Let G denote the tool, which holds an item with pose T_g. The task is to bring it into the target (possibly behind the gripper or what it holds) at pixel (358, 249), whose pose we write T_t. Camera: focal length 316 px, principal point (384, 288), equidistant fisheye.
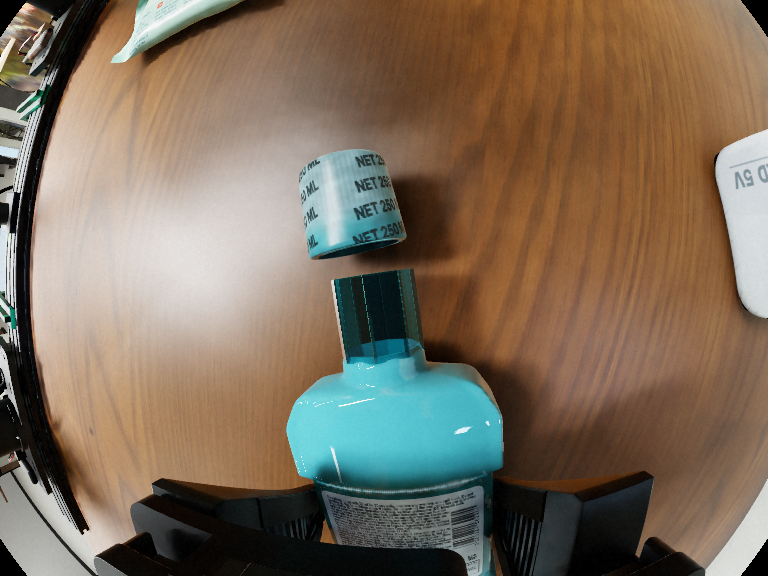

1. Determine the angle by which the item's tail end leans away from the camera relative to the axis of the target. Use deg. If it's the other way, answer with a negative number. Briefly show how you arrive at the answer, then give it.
If it were straight, the item would be seen about 89° from end-on
It's seen about 89° from end-on
Its tail end leans 89 - 89 = 0°
Answer: 0
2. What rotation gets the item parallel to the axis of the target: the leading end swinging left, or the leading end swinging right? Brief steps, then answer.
Leading end at (371, 274)
50 mm back along its center line: (393, 417)
If it were straight, that would be at (402, 415)
The difference has a component of 10.2 px left
At about 2.88 px/mm, that's 10.2 / 2.88 = 3.5 mm
Its tail end leans asin(3.5 / 50) = 4° that way, so its leading end points right
Answer: Left
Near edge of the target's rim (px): (356, 245)
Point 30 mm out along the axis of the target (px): (377, 337)
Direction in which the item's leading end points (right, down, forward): [-0.15, -0.99, -0.03]
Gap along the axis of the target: 9.0 mm
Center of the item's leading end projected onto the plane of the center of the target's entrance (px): (365, 247)
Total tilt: 4°
